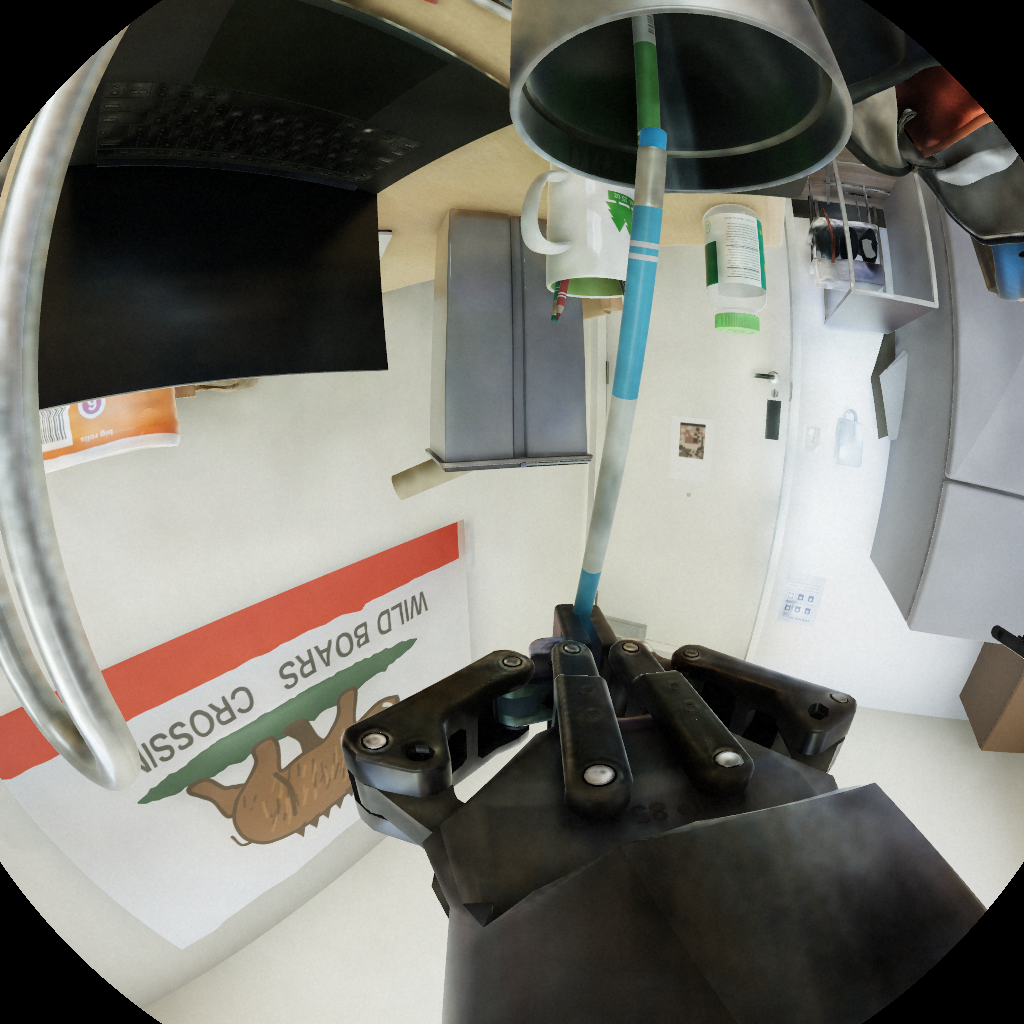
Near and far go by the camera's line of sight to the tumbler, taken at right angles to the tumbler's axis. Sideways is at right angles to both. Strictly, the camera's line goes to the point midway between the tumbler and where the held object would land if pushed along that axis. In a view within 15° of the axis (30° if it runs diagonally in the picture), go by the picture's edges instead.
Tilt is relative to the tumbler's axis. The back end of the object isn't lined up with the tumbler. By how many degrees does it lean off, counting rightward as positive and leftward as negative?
-9°

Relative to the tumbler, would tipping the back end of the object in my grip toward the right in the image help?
Yes

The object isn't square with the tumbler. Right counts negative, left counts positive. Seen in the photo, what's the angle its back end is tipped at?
9°

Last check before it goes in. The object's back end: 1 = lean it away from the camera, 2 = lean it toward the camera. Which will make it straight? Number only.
2

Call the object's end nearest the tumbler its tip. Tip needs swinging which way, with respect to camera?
Away from the camera.

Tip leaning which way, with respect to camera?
Toward the camera.

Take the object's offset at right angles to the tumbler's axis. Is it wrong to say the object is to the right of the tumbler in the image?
Yes

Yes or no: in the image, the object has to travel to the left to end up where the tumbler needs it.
No
